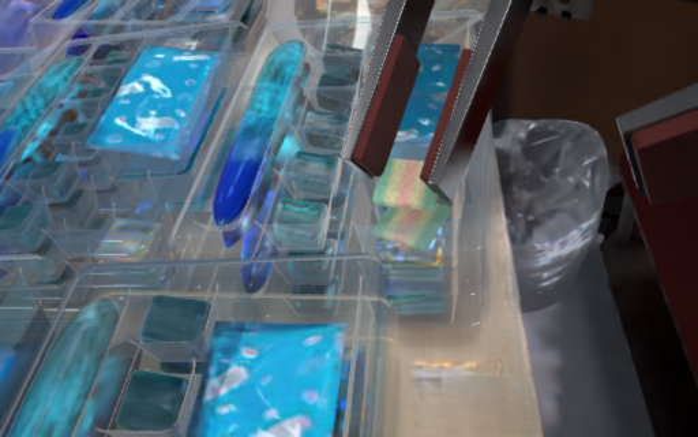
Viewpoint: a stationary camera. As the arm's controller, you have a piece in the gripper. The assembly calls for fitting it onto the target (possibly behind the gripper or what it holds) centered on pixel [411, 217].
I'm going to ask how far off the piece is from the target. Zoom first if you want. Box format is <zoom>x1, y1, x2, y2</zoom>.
<zoom>340, 150, 490, 300</zoom>
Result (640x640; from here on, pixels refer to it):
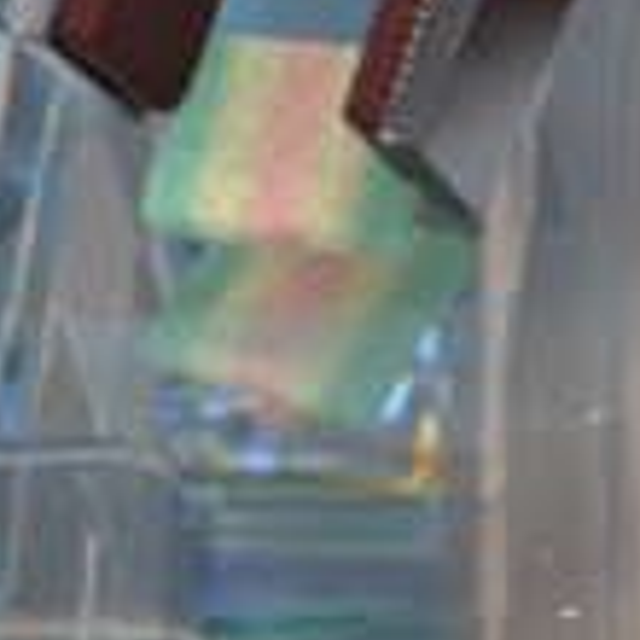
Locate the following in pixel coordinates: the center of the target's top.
(306, 288)
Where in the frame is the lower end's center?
(294, 155)
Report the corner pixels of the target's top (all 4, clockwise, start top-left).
(249, 175), (476, 234), (369, 413), (133, 343)
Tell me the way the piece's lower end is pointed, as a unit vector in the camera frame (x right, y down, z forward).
[0.08, 0.69, 0.72]
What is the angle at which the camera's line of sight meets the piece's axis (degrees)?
47
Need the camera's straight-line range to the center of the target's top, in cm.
22.9 cm
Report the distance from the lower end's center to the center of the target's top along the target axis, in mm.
14.5
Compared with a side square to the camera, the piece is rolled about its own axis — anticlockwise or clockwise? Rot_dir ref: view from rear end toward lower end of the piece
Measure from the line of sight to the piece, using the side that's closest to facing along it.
Clockwise
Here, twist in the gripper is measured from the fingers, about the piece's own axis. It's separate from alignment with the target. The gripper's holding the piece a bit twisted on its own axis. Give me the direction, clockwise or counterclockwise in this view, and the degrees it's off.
Counterclockwise, 15°
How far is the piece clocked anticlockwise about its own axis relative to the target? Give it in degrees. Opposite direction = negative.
16
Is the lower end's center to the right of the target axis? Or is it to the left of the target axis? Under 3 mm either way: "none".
none
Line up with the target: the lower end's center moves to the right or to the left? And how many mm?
0.0 mm
